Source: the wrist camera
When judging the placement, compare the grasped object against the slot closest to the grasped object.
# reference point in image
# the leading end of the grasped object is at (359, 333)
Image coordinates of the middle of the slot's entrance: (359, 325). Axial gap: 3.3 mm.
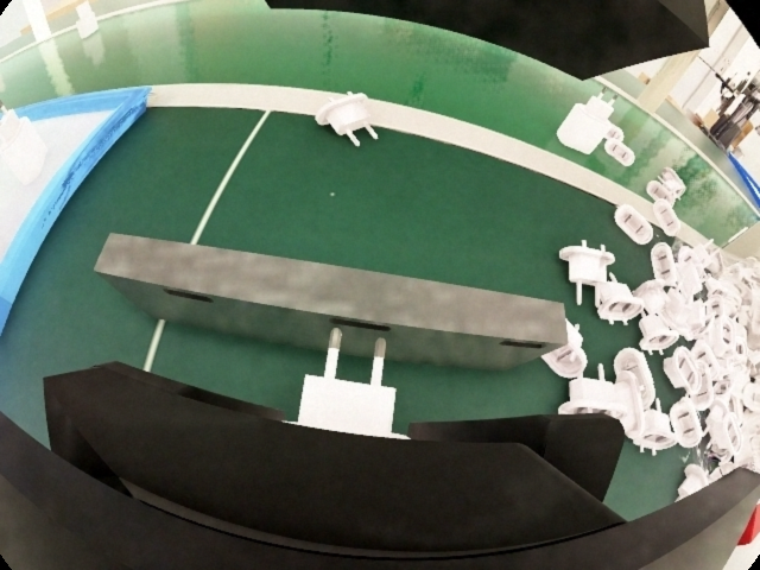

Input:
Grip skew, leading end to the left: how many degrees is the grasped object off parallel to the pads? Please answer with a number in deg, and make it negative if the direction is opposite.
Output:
0
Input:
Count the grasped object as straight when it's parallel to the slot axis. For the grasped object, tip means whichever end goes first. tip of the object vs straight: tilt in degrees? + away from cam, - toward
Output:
-6°
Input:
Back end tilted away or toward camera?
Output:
away
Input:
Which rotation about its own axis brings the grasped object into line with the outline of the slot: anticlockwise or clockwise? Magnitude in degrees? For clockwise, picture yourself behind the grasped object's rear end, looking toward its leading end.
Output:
19° anticlockwise
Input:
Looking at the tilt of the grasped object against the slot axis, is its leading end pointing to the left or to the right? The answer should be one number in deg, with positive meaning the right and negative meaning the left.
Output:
1
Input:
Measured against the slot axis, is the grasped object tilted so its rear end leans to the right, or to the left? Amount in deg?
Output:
1° left
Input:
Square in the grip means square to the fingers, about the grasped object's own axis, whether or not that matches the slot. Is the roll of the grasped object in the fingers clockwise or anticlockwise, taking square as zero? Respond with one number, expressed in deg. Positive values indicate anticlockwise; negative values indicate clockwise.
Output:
-20
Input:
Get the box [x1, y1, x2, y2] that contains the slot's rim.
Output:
[327, 318, 391, 330]
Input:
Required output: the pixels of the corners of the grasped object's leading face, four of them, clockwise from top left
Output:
(330, 328), (334, 326), (387, 338), (382, 339)
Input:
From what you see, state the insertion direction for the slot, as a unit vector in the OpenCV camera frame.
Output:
[0.09, -0.89, 0.44]
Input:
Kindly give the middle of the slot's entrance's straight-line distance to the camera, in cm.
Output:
11.6 cm
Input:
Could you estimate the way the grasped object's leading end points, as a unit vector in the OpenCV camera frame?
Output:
[0.12, -0.93, 0.34]
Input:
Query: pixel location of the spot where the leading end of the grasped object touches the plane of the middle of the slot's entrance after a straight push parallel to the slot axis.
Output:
(360, 325)
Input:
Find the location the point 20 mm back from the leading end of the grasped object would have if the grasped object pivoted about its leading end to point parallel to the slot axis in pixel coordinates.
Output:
(353, 388)
